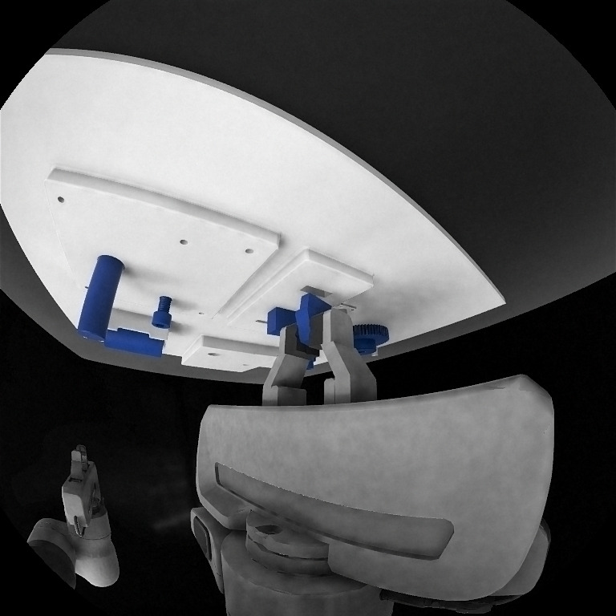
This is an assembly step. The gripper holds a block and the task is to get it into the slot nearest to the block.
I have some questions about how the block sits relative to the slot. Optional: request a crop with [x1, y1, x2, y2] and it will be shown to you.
[270, 250, 370, 350]
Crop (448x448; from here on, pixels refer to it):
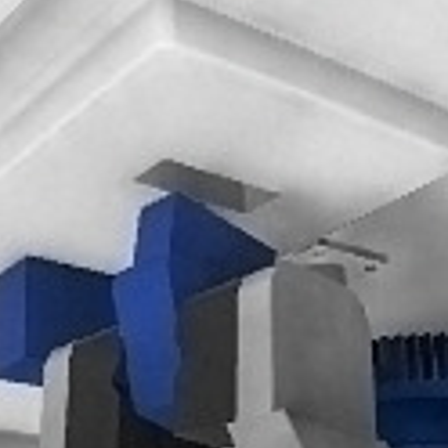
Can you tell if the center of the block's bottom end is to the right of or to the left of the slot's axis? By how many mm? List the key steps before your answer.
Leading end at (209, 230), slot at (208, 189)
Gap along the axis ≈ 7.6 mm
Pushed straight in, it lands at (207, 176)
Its miss has a component of 0.3 px to the left
Scale that way ≈ 7.63 px/mm
Offset = 0.3 / 7.63 = 0.0 mm
=> 0.0 mm
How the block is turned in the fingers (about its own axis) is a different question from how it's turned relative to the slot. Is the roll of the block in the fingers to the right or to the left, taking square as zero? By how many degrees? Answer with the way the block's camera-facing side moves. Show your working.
Across its leading end, its midline runs from (157, 199) to (258, 259)
Square in the fingers, that would run from (159, 198) to (256, 259)
So it's rolled about 2° to the left
=> 2° left
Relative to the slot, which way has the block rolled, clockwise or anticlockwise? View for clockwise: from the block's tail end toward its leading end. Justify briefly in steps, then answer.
Across its leading end, its midline runs from (157, 199) to (258, 259)
Matched to the slot, that would run from (151, 202) to (264, 256)
So it's rolled about 7° clockwise
=> clockwise
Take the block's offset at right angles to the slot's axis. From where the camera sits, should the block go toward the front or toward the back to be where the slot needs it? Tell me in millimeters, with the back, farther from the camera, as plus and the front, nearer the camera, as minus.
+3.6 mm
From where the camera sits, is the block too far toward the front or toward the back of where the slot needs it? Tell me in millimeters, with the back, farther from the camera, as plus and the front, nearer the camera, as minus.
-3.6 mm
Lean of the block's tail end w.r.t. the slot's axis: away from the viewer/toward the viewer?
toward
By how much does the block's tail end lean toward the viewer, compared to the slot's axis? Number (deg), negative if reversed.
+8
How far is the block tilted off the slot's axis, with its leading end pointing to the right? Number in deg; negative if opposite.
+7
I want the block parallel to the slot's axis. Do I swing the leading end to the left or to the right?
left
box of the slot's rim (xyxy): [130, 159, 282, 215]
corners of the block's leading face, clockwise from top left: (139, 208), (176, 190), (277, 251), (240, 266)
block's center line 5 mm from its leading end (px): (206, 264)
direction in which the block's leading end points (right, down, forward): [0.10, -0.86, 0.49]
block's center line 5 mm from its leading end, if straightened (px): (211, 266)
